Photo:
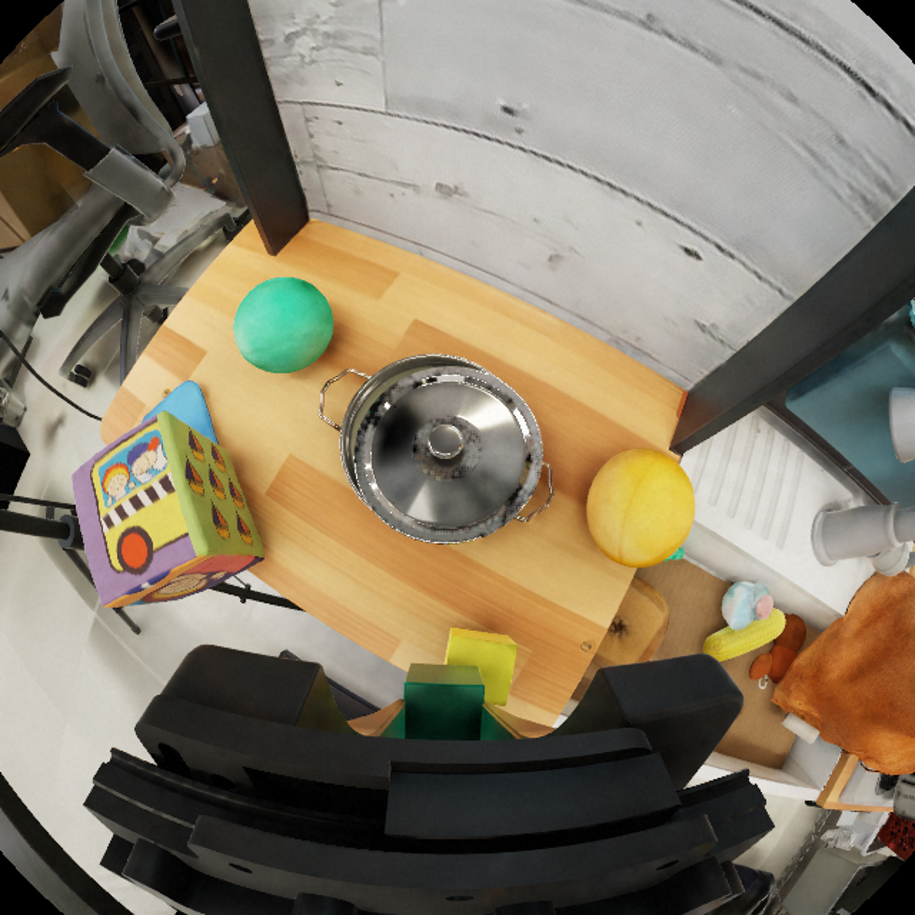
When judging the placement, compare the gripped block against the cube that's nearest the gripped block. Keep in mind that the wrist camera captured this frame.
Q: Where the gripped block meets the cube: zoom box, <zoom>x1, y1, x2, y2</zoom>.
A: <zoom>320, 580, 580, 840</zoom>
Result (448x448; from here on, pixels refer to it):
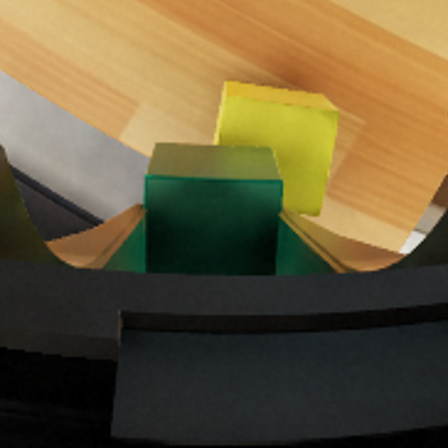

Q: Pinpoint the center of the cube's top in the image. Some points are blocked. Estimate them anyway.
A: (273, 158)

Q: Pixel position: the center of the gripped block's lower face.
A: (211, 197)

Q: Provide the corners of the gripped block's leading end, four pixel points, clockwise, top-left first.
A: (154, 140), (272, 145), (267, 249), (151, 245)

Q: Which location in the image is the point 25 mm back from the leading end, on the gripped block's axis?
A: (211, 233)

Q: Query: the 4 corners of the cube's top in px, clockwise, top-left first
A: (225, 94), (341, 111), (320, 218), (205, 202)

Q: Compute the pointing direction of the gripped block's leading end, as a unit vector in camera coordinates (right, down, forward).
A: [-0.03, 0.23, 0.97]

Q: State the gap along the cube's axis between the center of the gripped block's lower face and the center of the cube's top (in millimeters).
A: 4.0 mm

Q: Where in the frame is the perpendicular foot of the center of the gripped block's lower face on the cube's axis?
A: (275, 162)

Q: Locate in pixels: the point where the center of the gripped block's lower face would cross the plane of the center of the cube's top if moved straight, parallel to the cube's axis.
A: (211, 193)

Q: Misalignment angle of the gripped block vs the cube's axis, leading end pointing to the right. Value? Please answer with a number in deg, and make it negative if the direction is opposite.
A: 0

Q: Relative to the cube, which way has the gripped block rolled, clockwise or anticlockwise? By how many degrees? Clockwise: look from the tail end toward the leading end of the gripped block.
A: anticlockwise, 7°

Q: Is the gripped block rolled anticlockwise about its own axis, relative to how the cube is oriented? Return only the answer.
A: yes

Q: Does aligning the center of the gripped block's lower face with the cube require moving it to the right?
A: yes

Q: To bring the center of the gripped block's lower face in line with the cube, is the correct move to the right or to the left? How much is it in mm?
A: right, 16.6 mm

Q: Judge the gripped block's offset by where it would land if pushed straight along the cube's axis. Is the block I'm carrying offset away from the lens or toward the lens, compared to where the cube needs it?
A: It's offset away from the lens.

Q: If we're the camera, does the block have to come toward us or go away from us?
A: toward us
